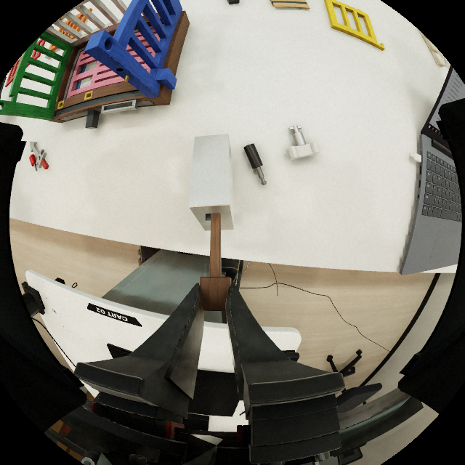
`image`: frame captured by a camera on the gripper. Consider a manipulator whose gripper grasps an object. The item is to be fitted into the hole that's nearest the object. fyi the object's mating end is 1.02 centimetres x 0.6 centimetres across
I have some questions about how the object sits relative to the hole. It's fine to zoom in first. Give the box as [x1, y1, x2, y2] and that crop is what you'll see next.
[160, 170, 260, 270]
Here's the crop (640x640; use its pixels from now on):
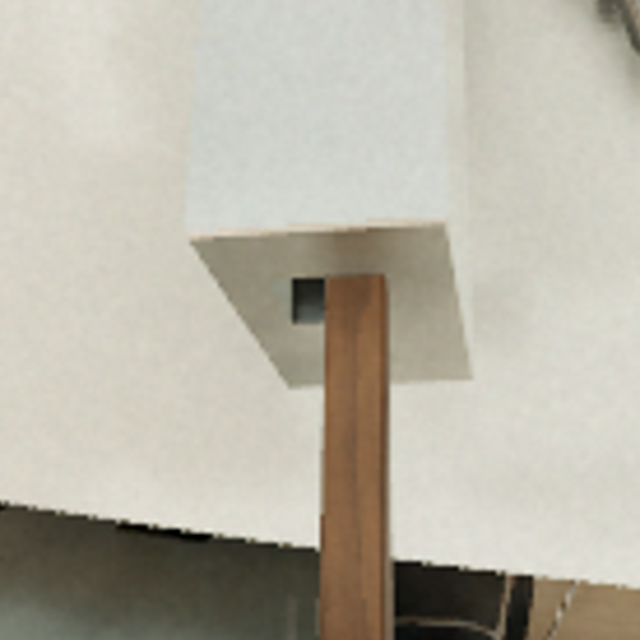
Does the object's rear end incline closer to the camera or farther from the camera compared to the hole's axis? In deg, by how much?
0°
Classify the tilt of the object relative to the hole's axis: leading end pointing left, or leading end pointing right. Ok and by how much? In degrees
Right, 1°
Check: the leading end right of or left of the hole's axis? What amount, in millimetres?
Right, 3.5 mm
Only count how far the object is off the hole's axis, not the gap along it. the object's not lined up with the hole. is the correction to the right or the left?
to the left
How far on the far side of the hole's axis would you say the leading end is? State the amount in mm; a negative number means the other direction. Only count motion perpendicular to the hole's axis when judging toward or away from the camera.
-8.0
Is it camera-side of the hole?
Yes.
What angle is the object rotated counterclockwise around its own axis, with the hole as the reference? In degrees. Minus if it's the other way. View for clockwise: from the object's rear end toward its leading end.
-2
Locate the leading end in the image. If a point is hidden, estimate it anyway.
[358, 282]
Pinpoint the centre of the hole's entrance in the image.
[324, 300]
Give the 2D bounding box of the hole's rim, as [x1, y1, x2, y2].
[266, 274, 378, 324]
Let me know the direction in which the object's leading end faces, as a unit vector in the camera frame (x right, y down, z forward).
[-0.02, -0.96, 0.27]
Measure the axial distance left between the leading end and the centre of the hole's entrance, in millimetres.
0.9 mm
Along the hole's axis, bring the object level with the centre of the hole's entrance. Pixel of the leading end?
[358, 273]
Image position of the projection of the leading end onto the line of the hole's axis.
[324, 309]
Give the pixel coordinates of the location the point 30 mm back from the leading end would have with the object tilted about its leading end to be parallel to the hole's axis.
[360, 578]
